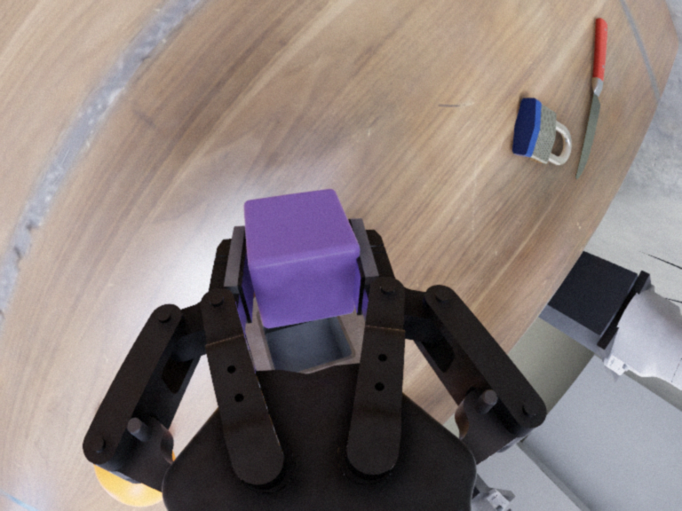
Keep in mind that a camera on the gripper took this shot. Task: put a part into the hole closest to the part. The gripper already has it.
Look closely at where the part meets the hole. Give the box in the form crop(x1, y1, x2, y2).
crop(210, 210, 440, 440)
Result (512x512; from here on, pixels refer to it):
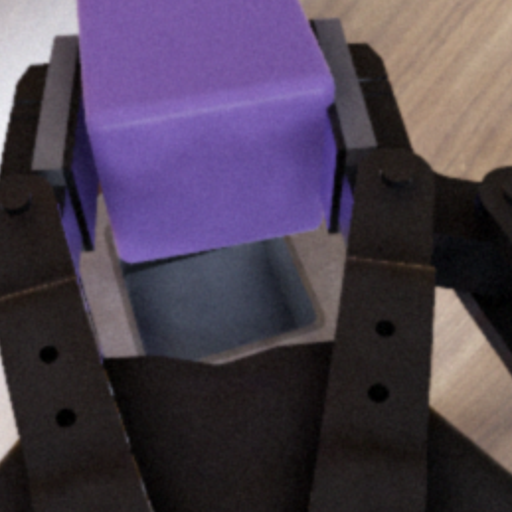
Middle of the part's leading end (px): (205, 174)
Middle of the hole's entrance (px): (210, 274)
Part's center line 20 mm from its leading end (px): (199, 108)
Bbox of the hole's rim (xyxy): [109, 188, 319, 372]
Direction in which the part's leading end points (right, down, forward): [-0.03, 0.71, 0.70]
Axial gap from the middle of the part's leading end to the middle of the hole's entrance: 37 mm
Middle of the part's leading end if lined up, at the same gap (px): (203, 188)
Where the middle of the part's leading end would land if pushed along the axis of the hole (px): (211, 262)
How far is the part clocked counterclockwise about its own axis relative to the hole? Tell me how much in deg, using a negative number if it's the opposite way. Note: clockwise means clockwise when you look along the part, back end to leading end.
-6.0
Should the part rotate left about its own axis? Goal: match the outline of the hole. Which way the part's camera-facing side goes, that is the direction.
No
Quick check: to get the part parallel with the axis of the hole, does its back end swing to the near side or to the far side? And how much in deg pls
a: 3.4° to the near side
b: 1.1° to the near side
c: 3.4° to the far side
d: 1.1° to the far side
a
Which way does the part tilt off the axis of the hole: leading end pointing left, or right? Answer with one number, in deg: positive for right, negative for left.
0.7
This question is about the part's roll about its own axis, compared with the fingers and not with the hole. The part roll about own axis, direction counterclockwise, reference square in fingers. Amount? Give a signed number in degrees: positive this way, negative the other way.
7.4
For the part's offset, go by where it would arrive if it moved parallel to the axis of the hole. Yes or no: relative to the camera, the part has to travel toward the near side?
Yes
